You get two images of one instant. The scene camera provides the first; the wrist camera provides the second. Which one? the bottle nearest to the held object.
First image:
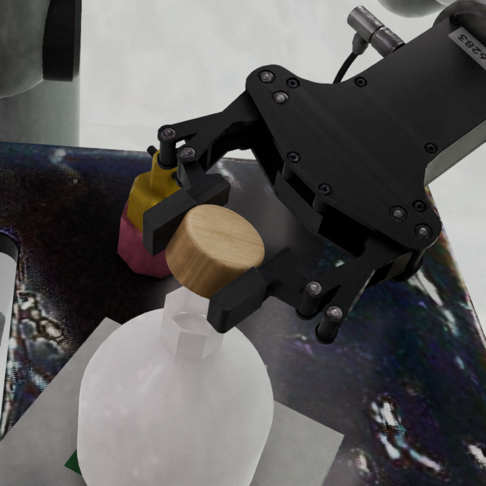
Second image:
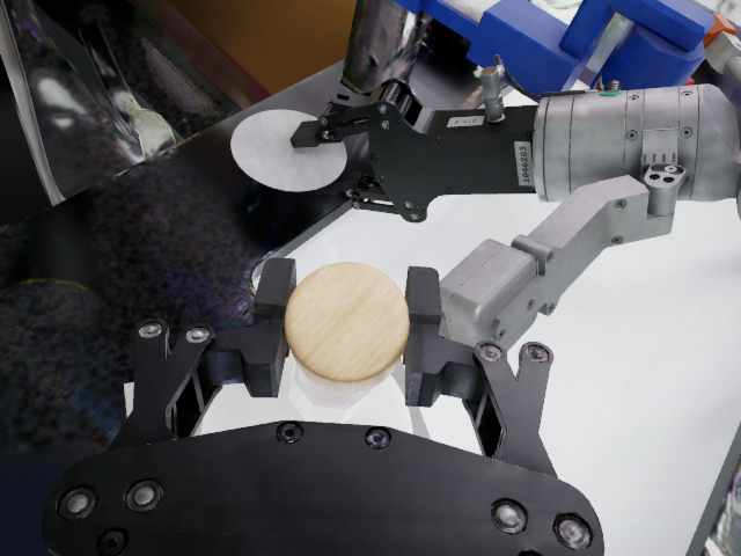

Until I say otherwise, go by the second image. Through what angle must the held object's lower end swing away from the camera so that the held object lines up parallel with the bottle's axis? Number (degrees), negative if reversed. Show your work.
If it were straight, the held object would be seen about 31° from end-on
It's seen about 15° from end-on
Its tail end leans 31 - 15 = 16° toward the camera, so its lower end points away from the camera
=> -16

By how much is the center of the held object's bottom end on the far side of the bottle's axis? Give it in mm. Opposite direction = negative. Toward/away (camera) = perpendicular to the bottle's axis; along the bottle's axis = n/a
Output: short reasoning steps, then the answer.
The second image: lower end at (347, 336), bottle at (334, 370)
The first image: lower end at (204, 267), bottle at (196, 309)
Let g be the gap along the axis, d the offset away from the second image's camera, and s the offset to the right in the second image
s ≈ 0.1 mm
In the second image it looks 9.5 mm out along the axis: 0.46 g + 0.89 d = 9.5
In the first image it looks 14.4 mm out along the axis: 0.67 g - 0.43 d + 0.6 s = 14.4
Solving: g = 21.2 mm, d = -0.3 mm
=> -0.3

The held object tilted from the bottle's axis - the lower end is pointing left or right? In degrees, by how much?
right, 6 degrees

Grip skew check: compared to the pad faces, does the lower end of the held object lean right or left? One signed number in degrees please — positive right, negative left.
0
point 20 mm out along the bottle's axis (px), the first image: (204, 270)
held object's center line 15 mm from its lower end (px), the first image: (224, 237)
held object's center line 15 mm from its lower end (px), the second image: (347, 320)
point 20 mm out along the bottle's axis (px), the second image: (346, 338)
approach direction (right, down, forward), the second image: [-0.21, 0.56, 0.80]
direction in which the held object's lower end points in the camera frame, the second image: [-0.03, 0.36, 0.93]
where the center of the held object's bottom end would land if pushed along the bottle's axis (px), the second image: (334, 371)
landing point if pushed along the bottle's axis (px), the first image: (196, 308)
